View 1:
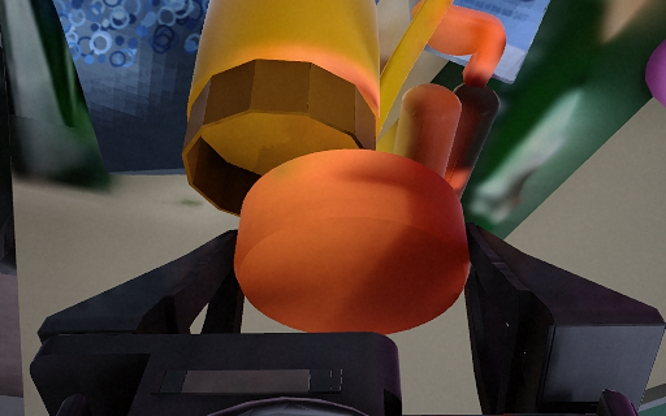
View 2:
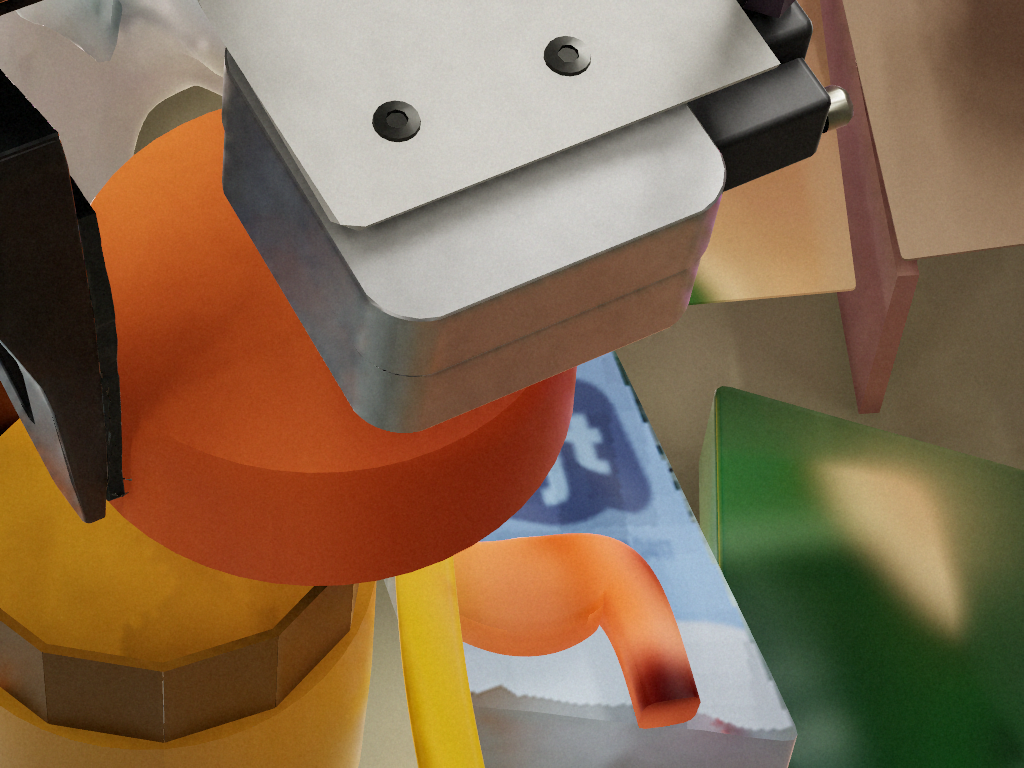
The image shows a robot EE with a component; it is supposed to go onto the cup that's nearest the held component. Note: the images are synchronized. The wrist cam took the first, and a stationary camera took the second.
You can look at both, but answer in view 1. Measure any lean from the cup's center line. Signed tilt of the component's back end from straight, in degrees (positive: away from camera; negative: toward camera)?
-5°

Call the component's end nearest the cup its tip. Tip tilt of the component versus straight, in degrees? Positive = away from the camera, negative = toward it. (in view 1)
+5°

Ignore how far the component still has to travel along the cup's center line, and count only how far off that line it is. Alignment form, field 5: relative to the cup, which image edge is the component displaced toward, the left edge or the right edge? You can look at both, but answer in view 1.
Right edge

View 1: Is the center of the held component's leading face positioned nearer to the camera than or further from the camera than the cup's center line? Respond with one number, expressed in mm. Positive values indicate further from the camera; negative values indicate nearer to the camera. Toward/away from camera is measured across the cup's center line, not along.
3

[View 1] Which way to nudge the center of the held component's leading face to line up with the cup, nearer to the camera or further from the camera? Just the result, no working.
nearer

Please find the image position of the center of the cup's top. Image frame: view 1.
(279, 175)

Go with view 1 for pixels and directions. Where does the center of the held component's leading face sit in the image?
(351, 223)

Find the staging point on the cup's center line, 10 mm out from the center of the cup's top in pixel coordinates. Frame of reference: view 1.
(277, 200)

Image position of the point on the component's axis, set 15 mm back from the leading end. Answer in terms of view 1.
(351, 262)

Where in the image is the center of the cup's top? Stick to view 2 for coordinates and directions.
(148, 473)

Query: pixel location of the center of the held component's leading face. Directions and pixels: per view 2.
(319, 382)

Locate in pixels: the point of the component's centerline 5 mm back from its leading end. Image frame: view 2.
(319, 360)

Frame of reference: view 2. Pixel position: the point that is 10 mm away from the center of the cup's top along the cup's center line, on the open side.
(146, 434)

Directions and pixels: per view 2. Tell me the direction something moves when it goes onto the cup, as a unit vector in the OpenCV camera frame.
[-0.07, 0.55, 0.83]

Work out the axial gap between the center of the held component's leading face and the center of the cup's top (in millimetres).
15

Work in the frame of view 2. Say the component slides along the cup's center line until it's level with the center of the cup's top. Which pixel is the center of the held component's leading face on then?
(316, 442)

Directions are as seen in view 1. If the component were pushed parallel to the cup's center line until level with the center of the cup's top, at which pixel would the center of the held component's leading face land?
(351, 185)

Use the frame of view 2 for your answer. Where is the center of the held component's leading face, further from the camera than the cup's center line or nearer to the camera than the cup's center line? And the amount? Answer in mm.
5 mm further
